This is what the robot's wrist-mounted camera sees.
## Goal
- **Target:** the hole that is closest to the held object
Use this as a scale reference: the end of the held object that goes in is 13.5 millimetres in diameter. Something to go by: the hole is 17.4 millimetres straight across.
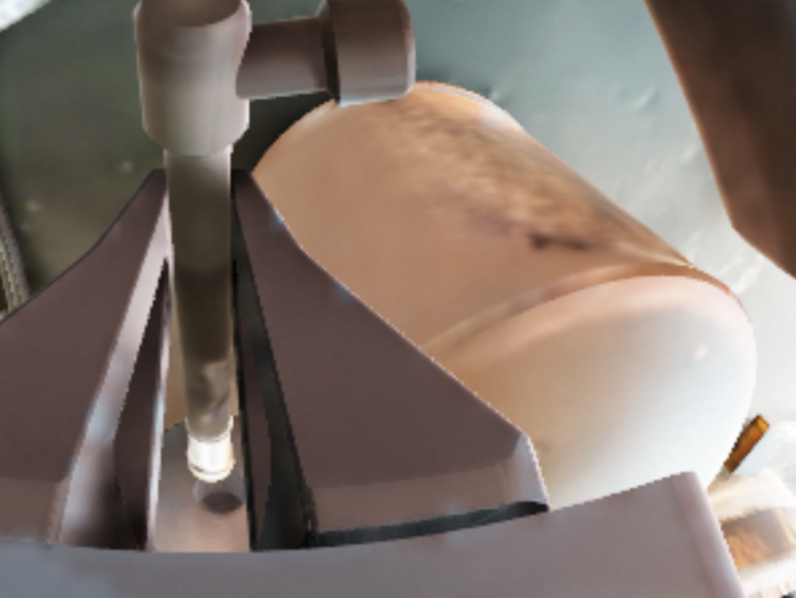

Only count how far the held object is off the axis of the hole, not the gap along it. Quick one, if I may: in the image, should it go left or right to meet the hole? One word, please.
right
